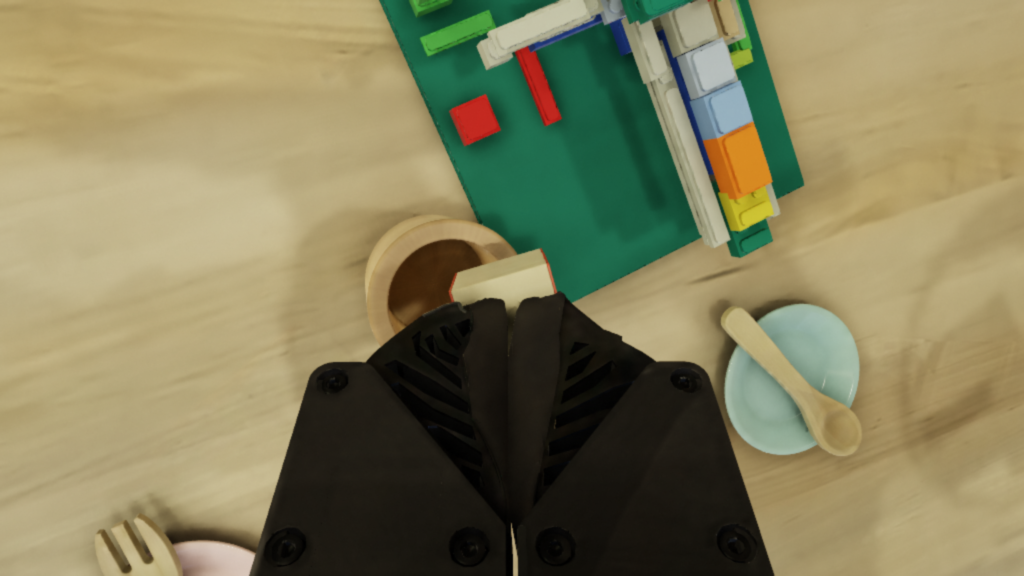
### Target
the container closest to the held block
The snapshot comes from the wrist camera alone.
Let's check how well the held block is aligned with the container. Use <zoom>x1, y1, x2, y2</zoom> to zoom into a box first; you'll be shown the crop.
<zoom>290, 90, 710, 510</zoom>
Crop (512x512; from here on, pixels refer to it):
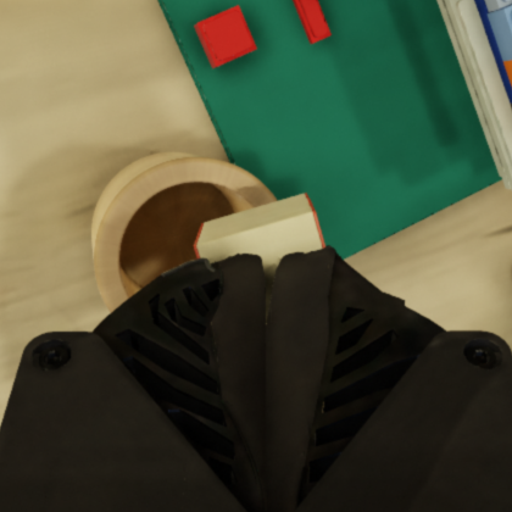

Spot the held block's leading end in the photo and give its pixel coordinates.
[268, 256]

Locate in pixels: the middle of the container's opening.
[197, 258]

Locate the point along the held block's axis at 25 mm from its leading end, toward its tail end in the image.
[270, 280]

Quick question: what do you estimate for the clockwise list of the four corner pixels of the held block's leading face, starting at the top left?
[201, 222], [306, 192], [334, 289], [232, 319]

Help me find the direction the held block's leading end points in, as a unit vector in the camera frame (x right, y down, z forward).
[-0.02, -0.21, 0.98]

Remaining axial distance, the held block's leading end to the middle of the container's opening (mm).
Hard to tell when looking along the axis: probably 0 to 21 mm. A side view would help.

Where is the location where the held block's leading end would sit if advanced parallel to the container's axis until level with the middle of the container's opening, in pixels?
[258, 249]

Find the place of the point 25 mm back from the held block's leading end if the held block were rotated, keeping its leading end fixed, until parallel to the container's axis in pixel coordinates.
[293, 273]

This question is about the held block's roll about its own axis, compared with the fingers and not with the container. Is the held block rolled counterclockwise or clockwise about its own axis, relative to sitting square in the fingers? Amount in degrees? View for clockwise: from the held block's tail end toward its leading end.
counterclockwise, 16 degrees

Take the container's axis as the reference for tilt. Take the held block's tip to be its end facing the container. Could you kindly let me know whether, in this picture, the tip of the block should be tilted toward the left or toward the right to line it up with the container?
The tip should be tilted toward the left.

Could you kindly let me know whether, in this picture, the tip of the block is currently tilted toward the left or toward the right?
The tip is tilted toward the right.

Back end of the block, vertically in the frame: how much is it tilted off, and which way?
4°, down

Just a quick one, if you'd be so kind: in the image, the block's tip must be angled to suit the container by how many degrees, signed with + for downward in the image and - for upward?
+4°

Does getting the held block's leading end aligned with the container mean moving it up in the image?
no
